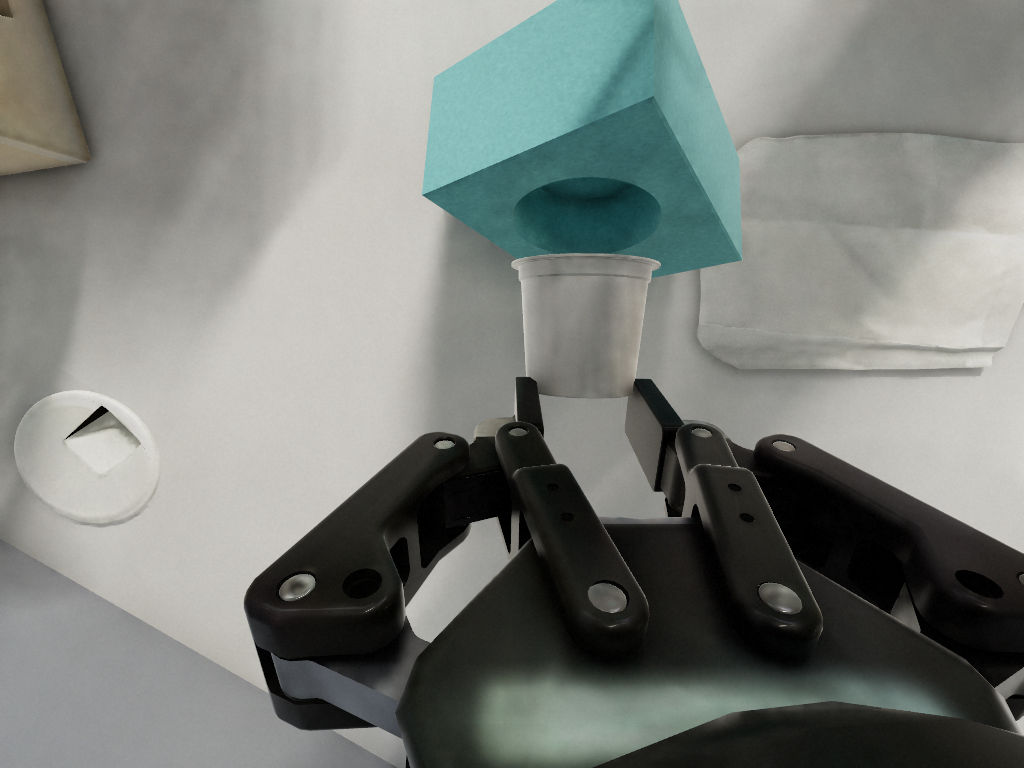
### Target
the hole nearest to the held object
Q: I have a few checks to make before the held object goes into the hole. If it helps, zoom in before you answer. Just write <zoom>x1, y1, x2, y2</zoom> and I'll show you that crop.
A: <zoom>390, 90, 730, 430</zoom>
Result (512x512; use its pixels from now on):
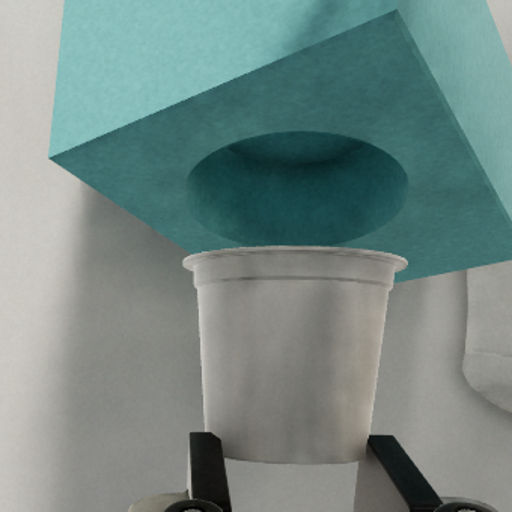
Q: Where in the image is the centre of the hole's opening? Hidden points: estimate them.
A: (293, 199)
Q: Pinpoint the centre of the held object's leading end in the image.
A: (292, 263)
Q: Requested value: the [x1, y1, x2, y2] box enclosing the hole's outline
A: [183, 131, 409, 249]
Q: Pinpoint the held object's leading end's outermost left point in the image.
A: (183, 263)
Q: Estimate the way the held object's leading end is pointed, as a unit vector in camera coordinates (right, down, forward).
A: [0.02, -0.99, -0.11]
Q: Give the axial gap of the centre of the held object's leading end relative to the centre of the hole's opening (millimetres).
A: 19.9
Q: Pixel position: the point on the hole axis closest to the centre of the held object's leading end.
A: (290, 275)
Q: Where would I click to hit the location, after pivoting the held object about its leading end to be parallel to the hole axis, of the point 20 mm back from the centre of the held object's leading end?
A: (289, 347)
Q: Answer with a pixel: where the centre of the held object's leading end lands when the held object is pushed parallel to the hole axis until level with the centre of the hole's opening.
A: (295, 183)
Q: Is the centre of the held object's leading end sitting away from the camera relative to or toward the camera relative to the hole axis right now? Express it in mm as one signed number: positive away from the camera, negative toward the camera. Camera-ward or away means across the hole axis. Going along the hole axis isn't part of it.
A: -6.8
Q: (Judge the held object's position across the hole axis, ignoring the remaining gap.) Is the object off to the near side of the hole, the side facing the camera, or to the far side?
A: near
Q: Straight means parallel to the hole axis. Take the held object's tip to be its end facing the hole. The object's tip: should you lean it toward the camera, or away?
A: away
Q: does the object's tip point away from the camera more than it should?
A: no
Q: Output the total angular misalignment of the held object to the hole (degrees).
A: 17.2
